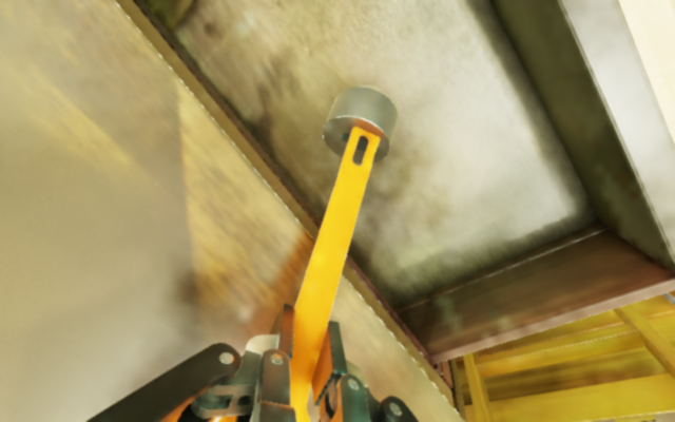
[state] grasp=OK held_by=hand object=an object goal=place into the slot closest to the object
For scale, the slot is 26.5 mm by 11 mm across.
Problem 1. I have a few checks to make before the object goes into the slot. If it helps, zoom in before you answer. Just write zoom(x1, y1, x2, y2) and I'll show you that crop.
zoom(290, 70, 480, 260)
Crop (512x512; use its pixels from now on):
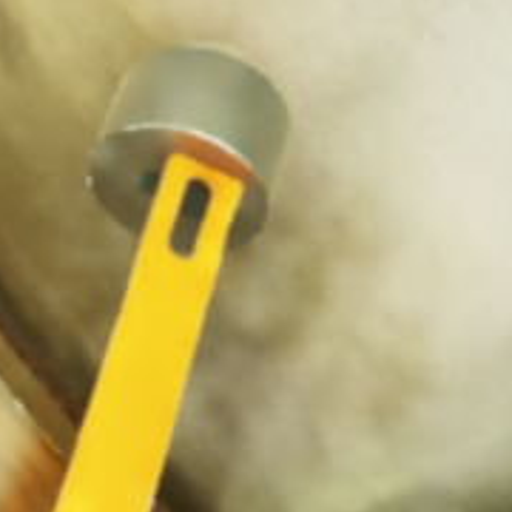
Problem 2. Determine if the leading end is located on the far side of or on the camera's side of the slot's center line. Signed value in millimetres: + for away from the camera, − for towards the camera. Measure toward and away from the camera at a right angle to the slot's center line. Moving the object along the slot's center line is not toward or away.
-16.6
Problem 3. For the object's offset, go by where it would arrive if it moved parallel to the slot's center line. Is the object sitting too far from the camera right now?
No
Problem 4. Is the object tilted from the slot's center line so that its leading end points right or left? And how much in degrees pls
left, 1°
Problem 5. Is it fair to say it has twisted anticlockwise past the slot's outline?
Yes
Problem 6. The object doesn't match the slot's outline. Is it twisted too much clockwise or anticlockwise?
anticlockwise
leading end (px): [206, 170]
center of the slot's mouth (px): [176, 196]
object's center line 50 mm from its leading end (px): [159, 320]
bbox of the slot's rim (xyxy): [135, 170, 217, 220]
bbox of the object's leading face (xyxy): [170, 150, 243, 188]
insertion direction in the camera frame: [0.29, -0.87, 0.40]
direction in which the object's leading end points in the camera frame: [0.28, -0.87, 0.41]
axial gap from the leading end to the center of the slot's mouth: 1.0 mm
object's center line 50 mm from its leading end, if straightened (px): [156, 321]
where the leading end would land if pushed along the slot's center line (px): [207, 167]
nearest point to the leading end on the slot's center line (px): [175, 199]
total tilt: 1°
